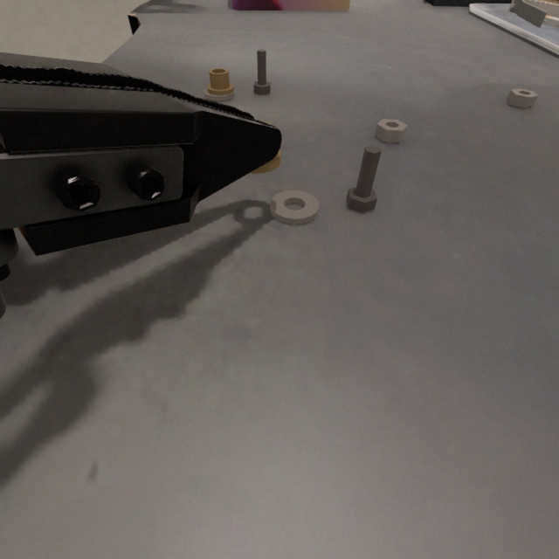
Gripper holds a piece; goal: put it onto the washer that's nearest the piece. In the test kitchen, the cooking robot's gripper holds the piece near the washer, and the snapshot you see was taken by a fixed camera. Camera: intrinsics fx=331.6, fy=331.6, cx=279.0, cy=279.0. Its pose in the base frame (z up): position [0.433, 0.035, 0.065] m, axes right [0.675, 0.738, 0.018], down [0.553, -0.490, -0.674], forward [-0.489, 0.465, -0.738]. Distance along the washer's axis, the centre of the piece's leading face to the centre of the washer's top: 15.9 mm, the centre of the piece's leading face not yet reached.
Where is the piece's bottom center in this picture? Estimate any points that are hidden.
(256, 160)
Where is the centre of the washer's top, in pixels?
(294, 203)
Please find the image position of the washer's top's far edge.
(293, 189)
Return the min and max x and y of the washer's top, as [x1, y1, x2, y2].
[270, 190, 319, 218]
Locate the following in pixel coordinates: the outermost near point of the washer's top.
(295, 219)
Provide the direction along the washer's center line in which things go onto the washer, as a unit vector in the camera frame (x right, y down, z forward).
[-0.02, 0.67, 0.74]
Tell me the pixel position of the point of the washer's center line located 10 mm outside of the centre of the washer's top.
(296, 175)
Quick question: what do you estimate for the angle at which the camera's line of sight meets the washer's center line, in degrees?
55 degrees
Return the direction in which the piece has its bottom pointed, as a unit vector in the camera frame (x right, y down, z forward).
[0.00, 0.68, 0.74]
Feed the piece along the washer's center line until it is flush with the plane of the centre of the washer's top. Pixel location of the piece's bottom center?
(258, 208)
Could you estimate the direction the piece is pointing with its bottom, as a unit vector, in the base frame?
[0.01, 0.01, -1.00]
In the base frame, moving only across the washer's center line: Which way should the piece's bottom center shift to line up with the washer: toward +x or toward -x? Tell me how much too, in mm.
+x, 5.8 mm
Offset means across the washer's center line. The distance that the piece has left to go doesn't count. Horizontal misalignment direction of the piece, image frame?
left
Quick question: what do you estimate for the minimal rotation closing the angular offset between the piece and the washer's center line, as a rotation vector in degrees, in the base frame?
[-1, 1, 0]
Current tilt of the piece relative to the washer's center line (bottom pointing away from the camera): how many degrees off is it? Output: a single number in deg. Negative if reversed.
0
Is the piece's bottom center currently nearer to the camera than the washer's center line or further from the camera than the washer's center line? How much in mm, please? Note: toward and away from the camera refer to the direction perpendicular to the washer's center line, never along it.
Nearer, 2.6 mm
